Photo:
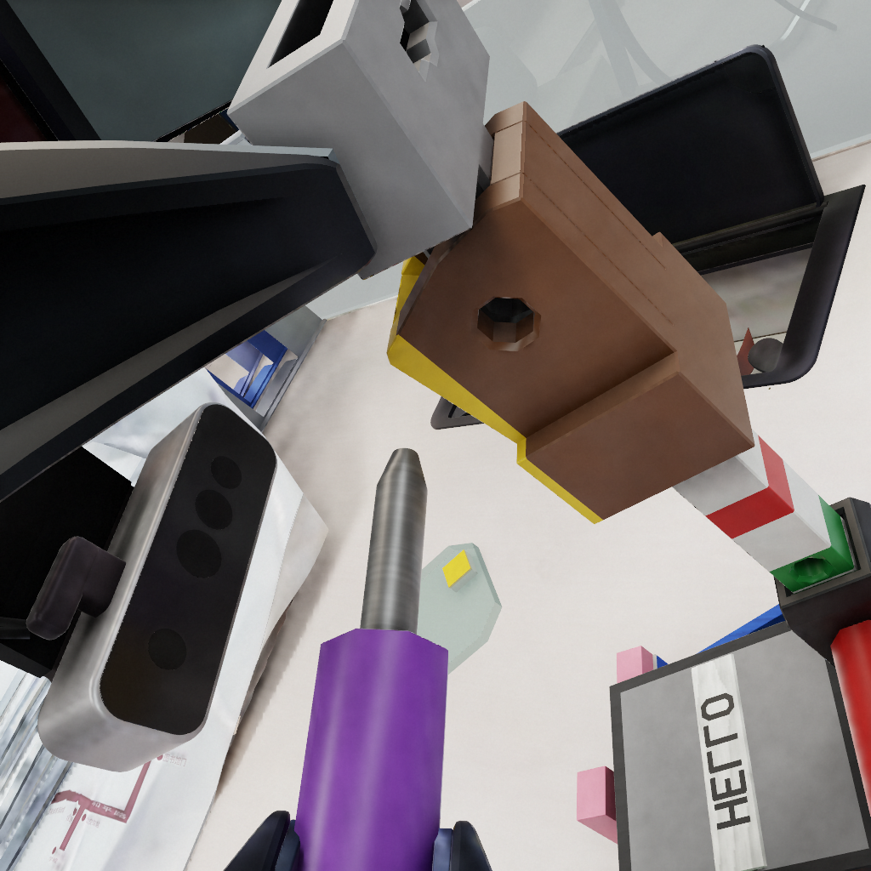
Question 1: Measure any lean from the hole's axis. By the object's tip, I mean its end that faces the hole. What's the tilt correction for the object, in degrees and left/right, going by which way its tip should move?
2° right

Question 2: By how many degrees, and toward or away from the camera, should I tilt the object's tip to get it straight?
6 degrees, away from the camera.

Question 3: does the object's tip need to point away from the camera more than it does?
yes

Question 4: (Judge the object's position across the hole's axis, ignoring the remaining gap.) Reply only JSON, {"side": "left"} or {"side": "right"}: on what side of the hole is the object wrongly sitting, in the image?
{"side": "left"}

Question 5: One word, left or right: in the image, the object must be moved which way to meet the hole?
right

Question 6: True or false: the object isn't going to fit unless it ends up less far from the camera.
True
